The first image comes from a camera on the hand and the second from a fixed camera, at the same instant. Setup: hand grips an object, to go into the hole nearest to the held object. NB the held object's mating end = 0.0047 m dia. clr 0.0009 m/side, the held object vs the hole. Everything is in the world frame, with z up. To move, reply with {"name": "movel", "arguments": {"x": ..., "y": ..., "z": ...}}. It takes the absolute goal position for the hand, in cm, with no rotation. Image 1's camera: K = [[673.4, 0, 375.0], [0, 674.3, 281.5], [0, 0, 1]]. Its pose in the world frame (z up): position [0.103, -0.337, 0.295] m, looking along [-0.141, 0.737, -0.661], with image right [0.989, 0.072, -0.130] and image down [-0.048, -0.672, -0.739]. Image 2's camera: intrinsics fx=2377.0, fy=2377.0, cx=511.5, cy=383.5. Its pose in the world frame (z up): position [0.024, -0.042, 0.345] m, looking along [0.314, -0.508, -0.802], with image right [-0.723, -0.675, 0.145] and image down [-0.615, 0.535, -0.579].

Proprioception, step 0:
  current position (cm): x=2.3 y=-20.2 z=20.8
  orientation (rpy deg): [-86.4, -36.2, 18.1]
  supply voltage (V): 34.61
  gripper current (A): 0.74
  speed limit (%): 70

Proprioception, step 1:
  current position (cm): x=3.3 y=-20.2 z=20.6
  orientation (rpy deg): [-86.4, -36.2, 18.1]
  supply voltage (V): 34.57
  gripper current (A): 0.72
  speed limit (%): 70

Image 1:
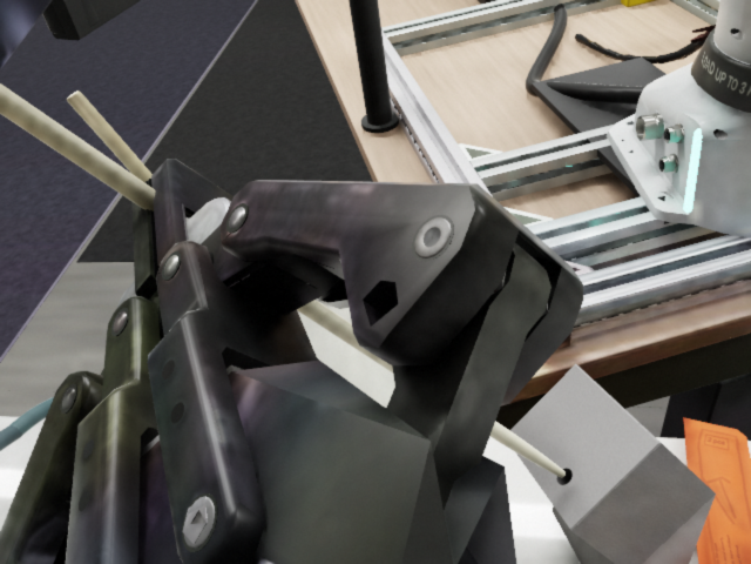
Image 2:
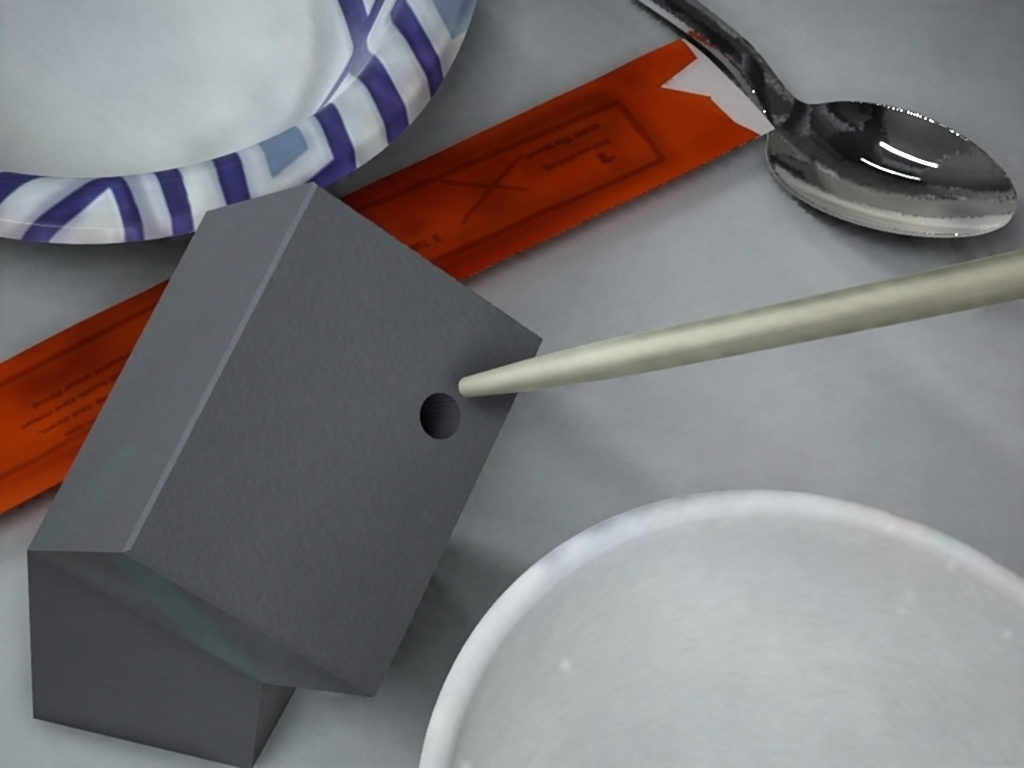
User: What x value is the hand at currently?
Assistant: 3.3

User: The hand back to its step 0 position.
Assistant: {"name": "movel", "arguments": {"x": 2.3, "y": -20.2, "z": 20.8}}

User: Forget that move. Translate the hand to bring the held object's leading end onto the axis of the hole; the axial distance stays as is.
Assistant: {"name": "movel", "arguments": {"x": 3.1, "y": -19.9, "z": 20.4}}

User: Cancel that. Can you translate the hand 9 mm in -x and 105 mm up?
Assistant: {"name": "movel", "arguments": {"x": 2.4, "y": -20.2, "z": 31.1}}

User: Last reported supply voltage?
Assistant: 34.57 V
